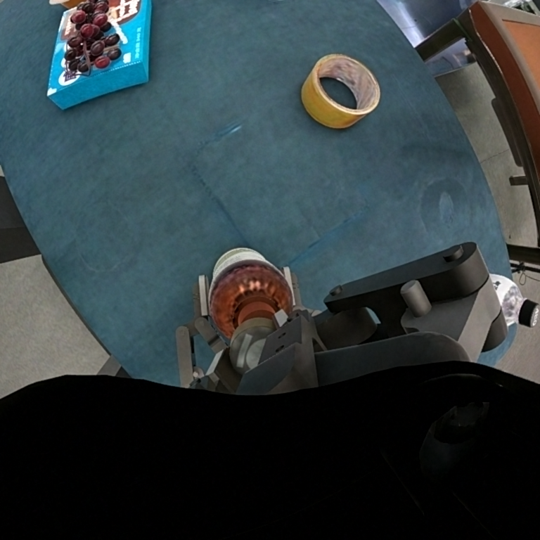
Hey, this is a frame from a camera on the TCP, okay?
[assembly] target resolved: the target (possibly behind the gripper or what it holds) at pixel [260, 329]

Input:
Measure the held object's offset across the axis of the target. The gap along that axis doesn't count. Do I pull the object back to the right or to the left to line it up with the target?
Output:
right
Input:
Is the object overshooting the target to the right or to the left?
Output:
left
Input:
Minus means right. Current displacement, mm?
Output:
4 mm
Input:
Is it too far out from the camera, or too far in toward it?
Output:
Too far out from the camera, 2 mm.
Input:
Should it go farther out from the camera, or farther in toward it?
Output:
Farther in toward the camera, 2 mm.
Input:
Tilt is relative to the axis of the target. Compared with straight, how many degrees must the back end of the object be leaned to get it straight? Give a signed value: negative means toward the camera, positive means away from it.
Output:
+11°
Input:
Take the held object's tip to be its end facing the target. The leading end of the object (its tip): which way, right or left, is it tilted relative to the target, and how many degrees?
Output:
Right, 4°
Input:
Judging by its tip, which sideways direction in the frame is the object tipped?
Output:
Right
